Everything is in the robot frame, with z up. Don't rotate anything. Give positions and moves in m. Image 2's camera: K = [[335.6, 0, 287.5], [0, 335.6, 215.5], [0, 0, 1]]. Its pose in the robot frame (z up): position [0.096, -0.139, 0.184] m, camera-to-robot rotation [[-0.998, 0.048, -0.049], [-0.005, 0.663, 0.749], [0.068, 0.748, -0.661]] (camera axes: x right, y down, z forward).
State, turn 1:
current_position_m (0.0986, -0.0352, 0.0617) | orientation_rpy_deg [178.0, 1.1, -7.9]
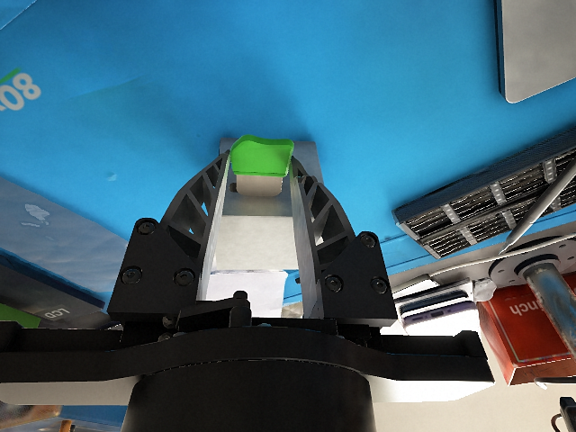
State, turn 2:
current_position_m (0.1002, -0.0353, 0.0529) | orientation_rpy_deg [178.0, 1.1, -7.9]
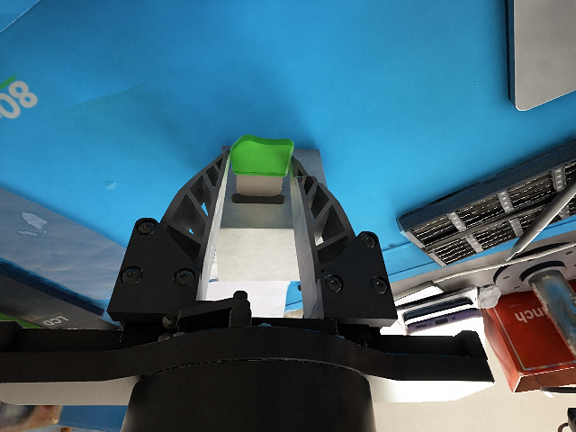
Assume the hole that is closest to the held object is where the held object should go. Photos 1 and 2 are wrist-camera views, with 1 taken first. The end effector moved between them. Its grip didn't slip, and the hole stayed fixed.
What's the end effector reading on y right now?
-0.0353 m

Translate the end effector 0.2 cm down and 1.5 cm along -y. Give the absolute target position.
(0.1002, -0.0503, 0.0509)

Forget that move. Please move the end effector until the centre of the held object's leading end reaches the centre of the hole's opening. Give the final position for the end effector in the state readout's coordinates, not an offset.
(0.1002, -0.0348, 0.0547)
